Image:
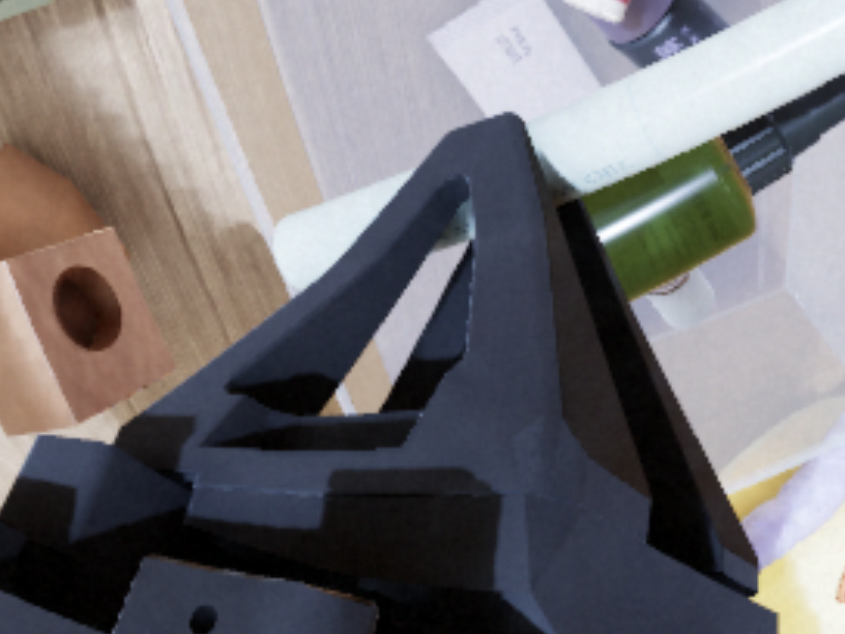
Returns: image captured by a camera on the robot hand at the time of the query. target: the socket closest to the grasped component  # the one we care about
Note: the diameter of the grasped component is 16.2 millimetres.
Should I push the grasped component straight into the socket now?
No. Tilt the grasped component's tail end 4 degrees away from the camera, pivoting on its leading end. Shift the grasped component 0.0039 m up in the image. Then guide it straight in.
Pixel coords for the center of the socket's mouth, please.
[88, 308]
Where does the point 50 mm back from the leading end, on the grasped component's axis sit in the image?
[524, 171]
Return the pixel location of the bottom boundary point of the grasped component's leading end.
[315, 292]
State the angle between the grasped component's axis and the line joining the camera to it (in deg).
53 degrees
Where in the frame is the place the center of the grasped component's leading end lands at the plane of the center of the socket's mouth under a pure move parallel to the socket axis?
[94, 323]
